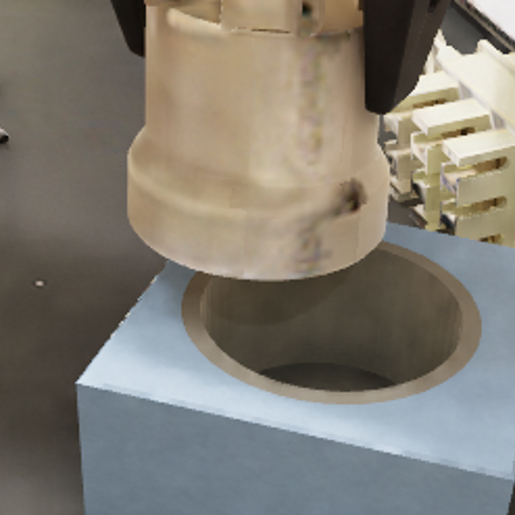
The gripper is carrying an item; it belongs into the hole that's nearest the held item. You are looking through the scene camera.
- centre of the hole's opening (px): x=334, y=309
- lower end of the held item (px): x=259, y=219
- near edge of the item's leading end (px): x=250, y=283
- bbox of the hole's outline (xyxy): [201, 240, 463, 391]
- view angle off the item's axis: 63°
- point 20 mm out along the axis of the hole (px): x=344, y=199
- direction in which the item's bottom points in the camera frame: [-0.13, 0.82, 0.55]
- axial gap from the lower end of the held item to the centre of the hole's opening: 10 mm
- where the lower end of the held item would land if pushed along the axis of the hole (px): x=256, y=272
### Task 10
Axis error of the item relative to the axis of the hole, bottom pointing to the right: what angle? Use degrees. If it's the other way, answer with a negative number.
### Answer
0
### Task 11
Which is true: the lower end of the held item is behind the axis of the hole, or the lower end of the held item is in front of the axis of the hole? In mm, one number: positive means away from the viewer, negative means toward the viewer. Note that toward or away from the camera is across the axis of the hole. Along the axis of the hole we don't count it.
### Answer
9
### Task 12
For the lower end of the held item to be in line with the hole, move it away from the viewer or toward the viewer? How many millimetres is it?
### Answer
9 mm toward
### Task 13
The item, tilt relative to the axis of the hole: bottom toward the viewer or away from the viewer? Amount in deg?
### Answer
3° toward
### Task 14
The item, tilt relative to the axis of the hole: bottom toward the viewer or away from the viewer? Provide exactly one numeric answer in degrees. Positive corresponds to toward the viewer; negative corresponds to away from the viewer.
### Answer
3
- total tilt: 3°
